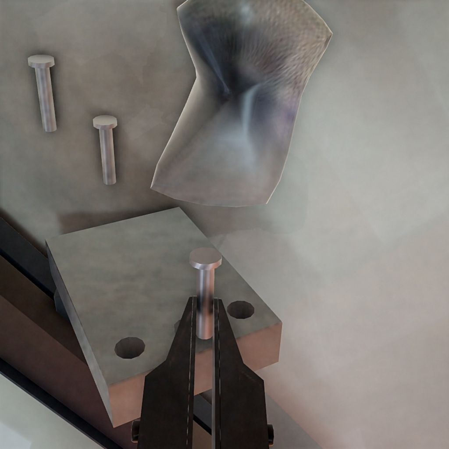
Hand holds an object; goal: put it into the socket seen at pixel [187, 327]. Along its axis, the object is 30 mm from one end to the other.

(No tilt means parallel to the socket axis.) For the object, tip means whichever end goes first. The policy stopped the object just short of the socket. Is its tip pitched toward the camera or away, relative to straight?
Its tip is pitched toward the camera.
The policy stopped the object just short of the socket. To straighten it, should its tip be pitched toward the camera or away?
Its tip should be pitched away from the camera.
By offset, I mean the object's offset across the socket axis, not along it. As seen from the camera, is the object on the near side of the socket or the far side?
near
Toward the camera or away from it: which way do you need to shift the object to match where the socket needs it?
Away
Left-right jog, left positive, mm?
6 mm
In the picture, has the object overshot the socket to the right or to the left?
It has overshot to the right.
